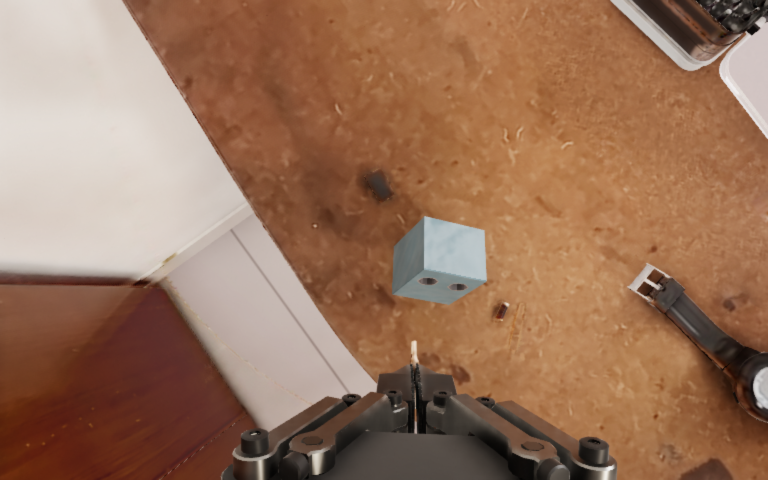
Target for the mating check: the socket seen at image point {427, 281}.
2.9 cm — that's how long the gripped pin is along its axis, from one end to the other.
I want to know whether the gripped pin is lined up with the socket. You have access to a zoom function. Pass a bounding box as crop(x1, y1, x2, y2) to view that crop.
crop(330, 250, 490, 410)
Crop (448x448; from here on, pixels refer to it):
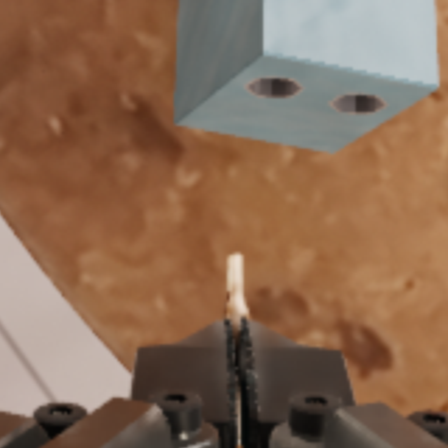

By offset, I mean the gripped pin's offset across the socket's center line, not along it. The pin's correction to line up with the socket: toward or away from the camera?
Away

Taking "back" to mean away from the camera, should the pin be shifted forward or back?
back

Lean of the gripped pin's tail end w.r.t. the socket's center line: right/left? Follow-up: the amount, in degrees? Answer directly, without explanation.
right, 0.7 degrees
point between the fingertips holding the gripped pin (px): (234, 333)
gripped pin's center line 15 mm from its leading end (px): (235, 350)
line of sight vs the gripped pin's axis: 76.2 degrees
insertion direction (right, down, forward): [0.04, -0.90, 0.44]
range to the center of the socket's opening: 25.5 cm
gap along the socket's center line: 30.0 mm
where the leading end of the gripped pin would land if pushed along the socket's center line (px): (238, 82)
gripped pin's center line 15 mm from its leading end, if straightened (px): (234, 350)
